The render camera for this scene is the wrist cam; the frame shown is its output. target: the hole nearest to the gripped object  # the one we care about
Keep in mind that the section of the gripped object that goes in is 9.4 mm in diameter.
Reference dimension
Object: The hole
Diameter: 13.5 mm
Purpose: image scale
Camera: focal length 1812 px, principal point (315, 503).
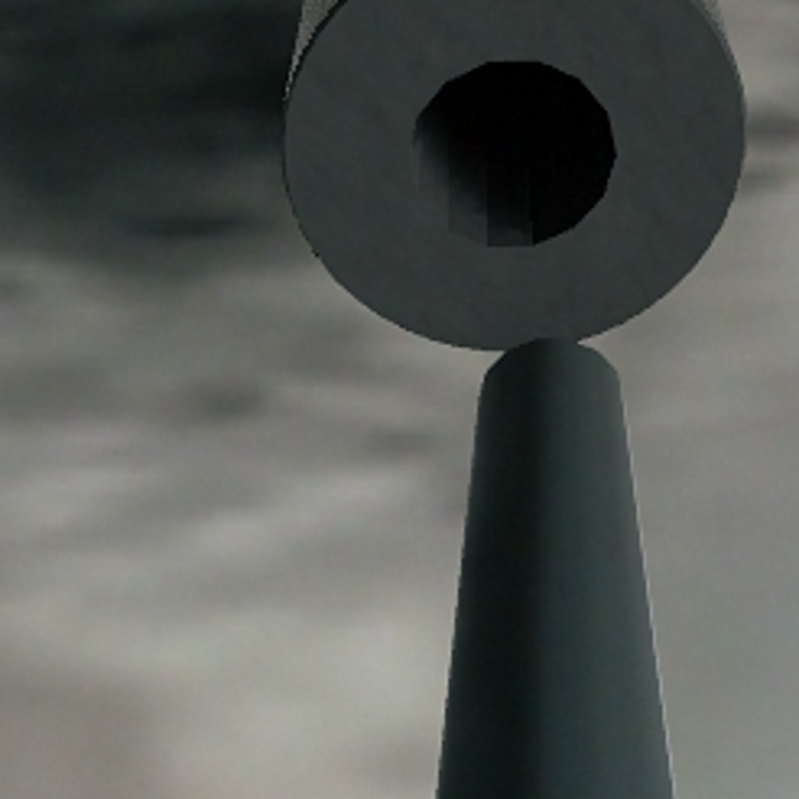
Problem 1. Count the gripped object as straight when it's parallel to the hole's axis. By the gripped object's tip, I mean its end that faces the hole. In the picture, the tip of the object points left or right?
right
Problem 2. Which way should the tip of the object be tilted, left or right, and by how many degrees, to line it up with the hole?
Left, 2 degrees
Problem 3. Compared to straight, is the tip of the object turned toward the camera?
Yes
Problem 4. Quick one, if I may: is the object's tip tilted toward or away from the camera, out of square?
Toward
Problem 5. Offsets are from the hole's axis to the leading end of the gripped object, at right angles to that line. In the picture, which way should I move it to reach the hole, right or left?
left
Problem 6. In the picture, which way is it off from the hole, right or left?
right
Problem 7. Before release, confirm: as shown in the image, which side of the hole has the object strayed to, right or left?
Right
